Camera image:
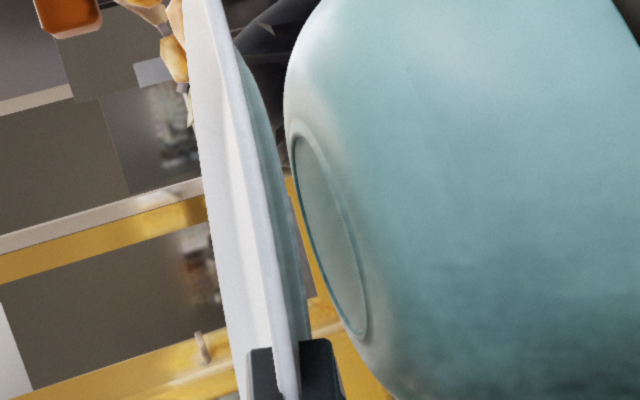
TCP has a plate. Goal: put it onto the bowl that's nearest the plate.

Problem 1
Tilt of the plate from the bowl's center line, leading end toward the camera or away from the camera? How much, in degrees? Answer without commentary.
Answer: away, 1°
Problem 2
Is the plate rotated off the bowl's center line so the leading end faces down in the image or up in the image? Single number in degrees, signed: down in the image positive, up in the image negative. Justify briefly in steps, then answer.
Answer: Leading end at (269, 260)
10 mm back along its center line: (239, 266)
If it were straight, that would be at (240, 270)
The difference has a component of 4.2 px up in the image
At about 3.13 px/mm, that's 4.2 / 3.13 = 1.3 mm
Its tail end leans asin(1.3 / 10) = 7° that way, so its leading end points down in the image
=> 7
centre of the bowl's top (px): (325, 234)
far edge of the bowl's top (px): (308, 240)
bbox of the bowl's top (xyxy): [287, 122, 369, 346]
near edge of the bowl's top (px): (348, 226)
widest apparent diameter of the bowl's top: 235 px
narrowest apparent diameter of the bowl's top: 42 px
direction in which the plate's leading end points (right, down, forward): [0.97, -0.16, 0.20]
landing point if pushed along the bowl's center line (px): (326, 242)
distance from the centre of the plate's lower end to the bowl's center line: 3.3 mm
